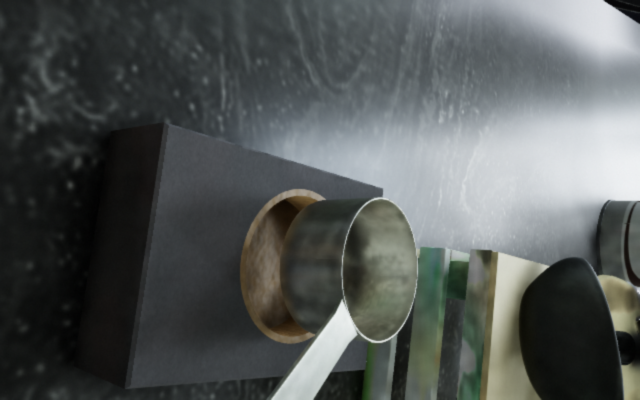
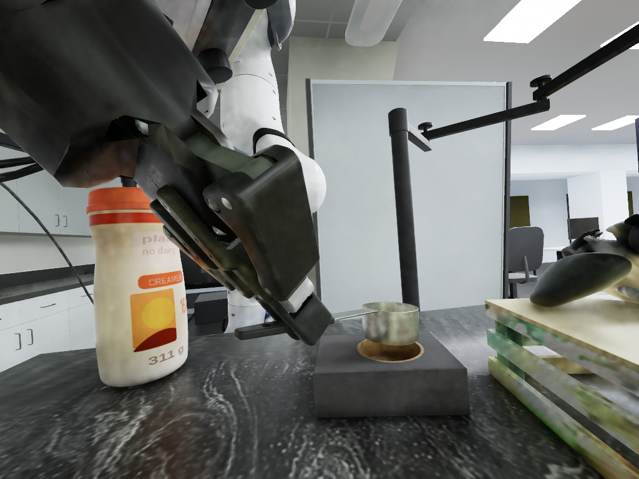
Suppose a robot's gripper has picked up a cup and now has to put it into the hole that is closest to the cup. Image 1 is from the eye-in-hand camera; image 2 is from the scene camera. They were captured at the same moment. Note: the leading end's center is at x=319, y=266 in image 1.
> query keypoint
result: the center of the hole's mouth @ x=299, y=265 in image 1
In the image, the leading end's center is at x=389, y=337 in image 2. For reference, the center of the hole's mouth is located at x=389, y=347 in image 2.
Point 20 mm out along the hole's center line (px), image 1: x=346, y=270
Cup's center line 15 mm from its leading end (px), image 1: x=358, y=268
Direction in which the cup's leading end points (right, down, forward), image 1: [-0.79, 0.04, 0.61]
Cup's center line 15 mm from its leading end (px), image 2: x=389, y=317
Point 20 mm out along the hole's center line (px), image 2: x=387, y=321
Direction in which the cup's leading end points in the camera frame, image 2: [-0.01, 1.00, -0.05]
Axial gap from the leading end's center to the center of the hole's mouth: 8 mm
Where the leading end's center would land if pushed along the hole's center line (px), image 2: x=390, y=347
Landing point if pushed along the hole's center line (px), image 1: x=301, y=264
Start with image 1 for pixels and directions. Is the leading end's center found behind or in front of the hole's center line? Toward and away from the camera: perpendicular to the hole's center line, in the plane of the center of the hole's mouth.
Behind
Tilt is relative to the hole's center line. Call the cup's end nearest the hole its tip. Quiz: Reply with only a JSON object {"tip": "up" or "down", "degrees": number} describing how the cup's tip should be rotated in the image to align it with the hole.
{"tip": "up", "degrees": 3}
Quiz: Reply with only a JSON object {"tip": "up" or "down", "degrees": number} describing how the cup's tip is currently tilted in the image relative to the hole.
{"tip": "down", "degrees": 3}
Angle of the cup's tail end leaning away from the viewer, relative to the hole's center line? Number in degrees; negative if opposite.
4
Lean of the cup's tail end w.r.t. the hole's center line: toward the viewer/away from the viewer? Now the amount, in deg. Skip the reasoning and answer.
4° away
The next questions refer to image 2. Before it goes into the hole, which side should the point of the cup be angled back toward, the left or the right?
It should be angled back toward the right.
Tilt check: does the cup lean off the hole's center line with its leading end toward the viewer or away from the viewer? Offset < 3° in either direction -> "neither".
Toward
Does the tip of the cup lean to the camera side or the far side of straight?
It leans to the camera side, by 4°.
